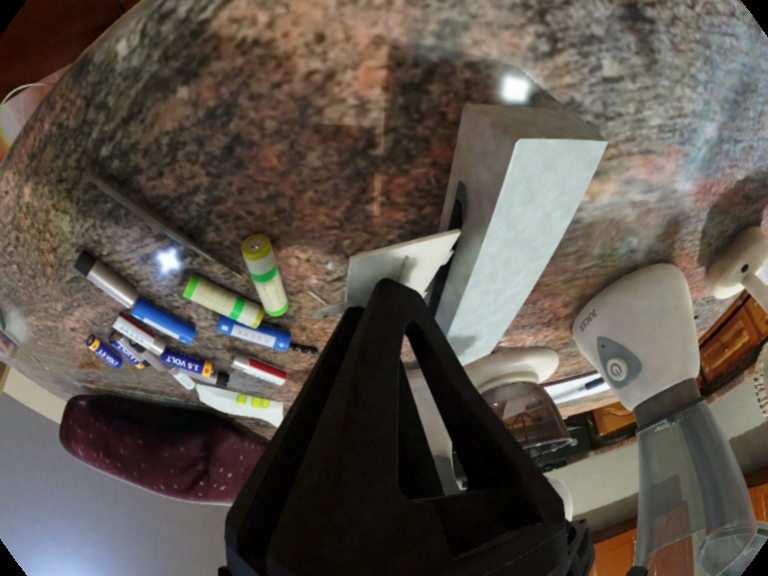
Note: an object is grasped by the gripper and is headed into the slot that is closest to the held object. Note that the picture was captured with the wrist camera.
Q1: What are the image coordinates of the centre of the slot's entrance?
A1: (442, 273)

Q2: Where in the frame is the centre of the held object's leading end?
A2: (435, 277)

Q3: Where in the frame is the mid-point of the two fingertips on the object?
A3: (382, 299)

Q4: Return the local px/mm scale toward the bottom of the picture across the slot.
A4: 2.9

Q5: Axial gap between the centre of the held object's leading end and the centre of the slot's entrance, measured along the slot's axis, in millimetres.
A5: 1.5 mm

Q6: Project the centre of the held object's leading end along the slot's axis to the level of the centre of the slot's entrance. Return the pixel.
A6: (439, 276)

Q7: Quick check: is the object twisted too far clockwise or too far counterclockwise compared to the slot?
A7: clockwise

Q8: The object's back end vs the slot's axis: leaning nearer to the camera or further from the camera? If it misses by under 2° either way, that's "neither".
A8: neither

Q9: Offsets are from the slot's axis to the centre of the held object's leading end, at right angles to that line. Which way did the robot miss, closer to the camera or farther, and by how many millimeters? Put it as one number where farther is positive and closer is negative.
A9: +2.6 mm

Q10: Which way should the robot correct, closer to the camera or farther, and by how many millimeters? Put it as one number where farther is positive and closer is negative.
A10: -2.6 mm
